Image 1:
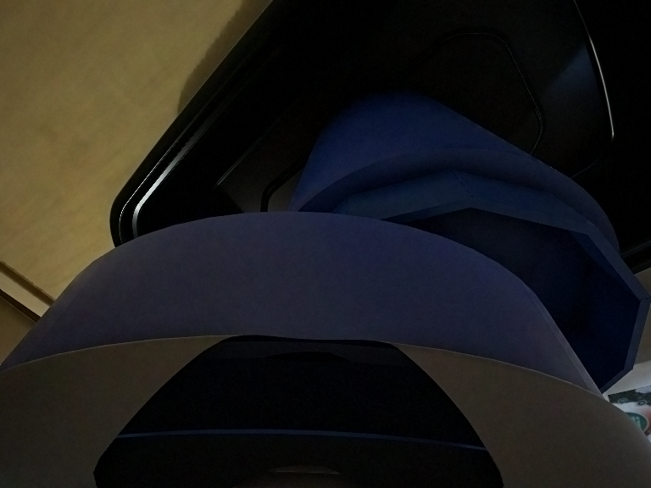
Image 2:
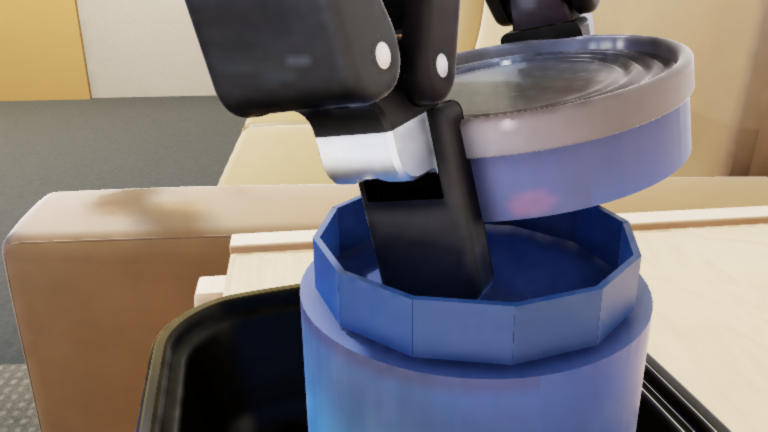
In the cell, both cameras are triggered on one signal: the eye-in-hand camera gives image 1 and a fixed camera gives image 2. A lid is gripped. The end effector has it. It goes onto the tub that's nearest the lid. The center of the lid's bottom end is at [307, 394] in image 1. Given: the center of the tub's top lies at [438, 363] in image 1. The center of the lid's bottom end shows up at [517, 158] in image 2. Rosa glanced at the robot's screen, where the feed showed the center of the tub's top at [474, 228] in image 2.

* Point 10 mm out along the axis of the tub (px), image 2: [476, 183]
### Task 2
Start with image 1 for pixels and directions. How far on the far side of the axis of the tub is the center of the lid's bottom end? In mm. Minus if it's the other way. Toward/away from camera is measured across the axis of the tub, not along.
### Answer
-4.2
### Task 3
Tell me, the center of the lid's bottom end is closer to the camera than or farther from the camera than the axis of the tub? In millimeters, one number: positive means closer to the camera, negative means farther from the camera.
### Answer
4.2
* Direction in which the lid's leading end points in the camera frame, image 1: [0.01, -0.65, 0.76]
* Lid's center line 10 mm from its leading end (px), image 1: [303, 467]
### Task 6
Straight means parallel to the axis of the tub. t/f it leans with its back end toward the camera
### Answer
false
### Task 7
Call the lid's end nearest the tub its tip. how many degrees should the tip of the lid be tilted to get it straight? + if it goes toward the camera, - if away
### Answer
-9.6°
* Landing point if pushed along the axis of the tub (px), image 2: [515, 194]
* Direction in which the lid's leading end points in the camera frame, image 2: [0.18, 0.92, 0.36]
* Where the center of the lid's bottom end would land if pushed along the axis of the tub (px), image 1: [313, 351]
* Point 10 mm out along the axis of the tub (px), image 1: [452, 417]
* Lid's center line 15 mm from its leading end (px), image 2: [510, 94]
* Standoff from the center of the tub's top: 8.8 mm
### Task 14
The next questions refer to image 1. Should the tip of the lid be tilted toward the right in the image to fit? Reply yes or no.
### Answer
yes
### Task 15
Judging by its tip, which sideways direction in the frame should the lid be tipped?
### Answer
Right
